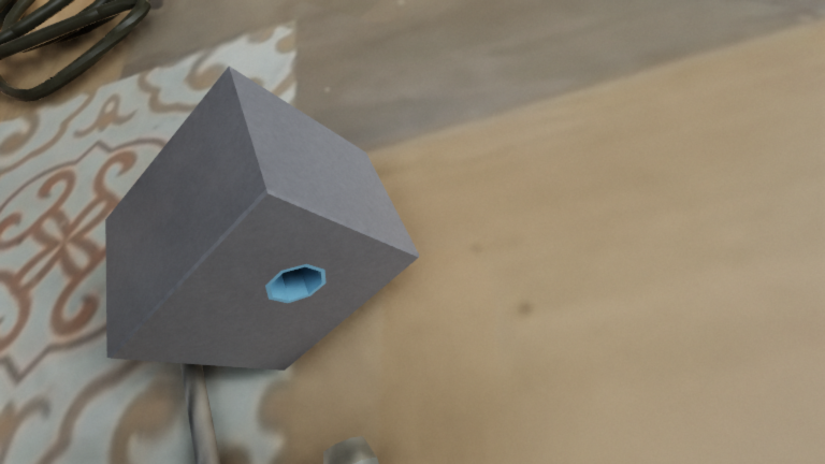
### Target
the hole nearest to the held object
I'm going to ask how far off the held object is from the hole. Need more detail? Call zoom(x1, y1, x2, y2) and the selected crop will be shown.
zoom(140, 164, 440, 464)
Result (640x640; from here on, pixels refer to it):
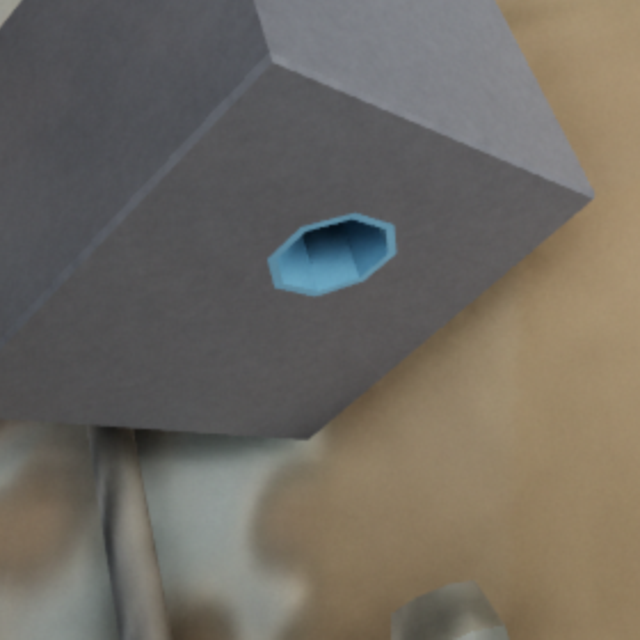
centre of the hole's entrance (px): (334, 256)
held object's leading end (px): (433, 600)
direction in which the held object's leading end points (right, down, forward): [-0.38, -0.76, 0.53]
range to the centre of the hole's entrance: 9.9 cm
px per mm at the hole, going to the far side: 5.8
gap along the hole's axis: 30.9 mm
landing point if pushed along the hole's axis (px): (345, 307)
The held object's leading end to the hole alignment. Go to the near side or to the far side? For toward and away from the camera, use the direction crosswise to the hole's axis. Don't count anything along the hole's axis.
near side
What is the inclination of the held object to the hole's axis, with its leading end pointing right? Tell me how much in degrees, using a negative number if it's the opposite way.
0.5
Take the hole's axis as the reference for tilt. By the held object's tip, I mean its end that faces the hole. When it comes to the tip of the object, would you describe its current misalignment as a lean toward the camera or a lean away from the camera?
Toward
